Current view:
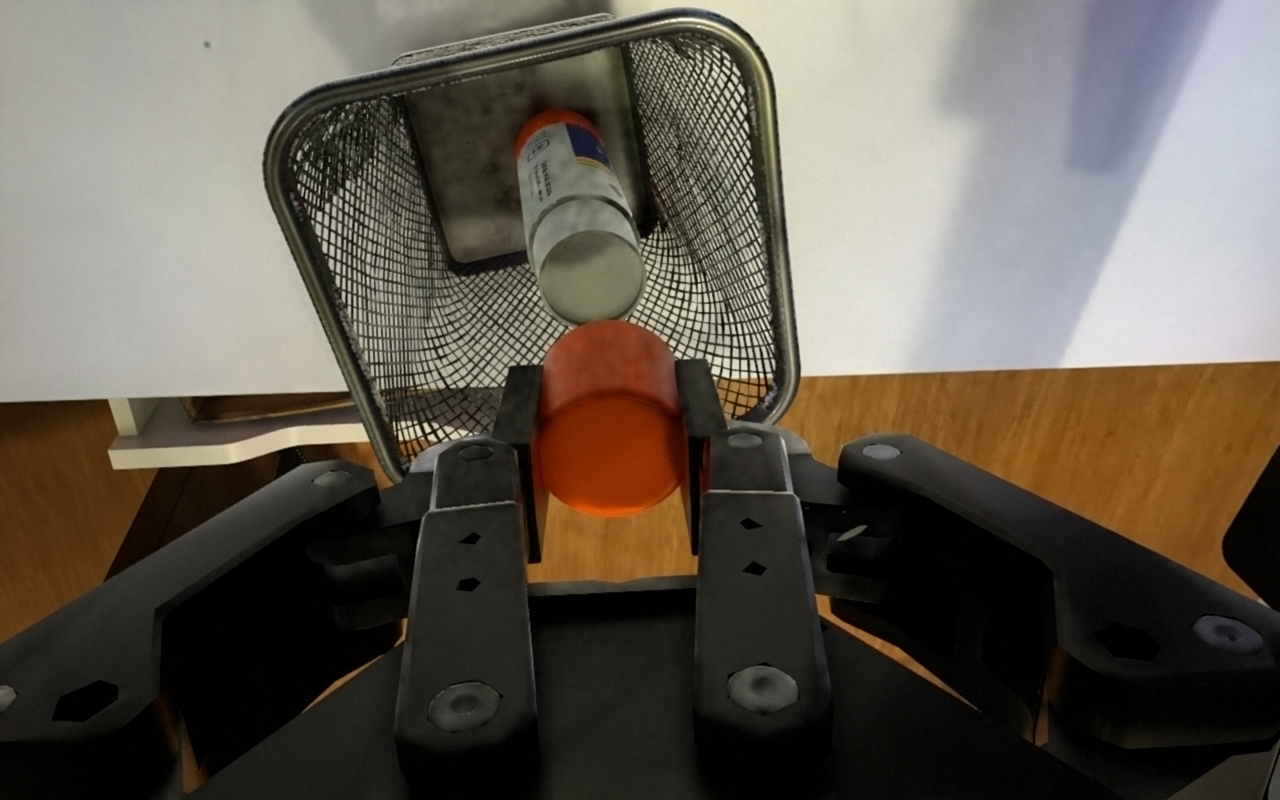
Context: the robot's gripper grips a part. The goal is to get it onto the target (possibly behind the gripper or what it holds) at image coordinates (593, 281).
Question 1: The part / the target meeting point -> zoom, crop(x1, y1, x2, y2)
crop(450, 160, 790, 500)
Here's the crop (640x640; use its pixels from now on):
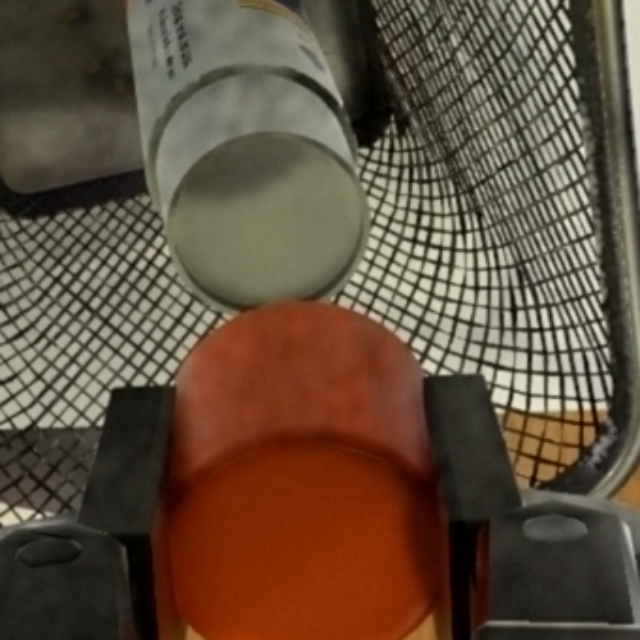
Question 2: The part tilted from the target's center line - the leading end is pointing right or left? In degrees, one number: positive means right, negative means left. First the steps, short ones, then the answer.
Leading end at (301, 418)
20 mm back along its center line: (305, 529)
If it were straight, that would be at (327, 526)
The difference has a component of 22.1 px left
At about 10.71 px/mm, that's 22.1 / 10.71 = 2.1 mm
Its tail end leans asin(2.1 / 20) = 6° that way, so its leading end points right
So: 6
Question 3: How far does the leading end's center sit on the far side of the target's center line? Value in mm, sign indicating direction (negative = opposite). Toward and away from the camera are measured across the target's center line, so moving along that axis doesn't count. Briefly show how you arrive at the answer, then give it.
Leading end at (301, 418), target at (269, 228)
Gap along the axis ≈ 30.5 mm
Pushed straight on, it lands at (269, 289)
Its miss has a component of 58.7 px farther from the camera
Scale that way ≈ 7.74 px/mm
Offset = 58.7 / 7.74 = 7.6 mm
So: 7.6
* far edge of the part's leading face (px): (328, 524)
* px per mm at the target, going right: 8.6
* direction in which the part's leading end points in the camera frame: [-0.05, -0.53, 0.84]
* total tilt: 6 deg
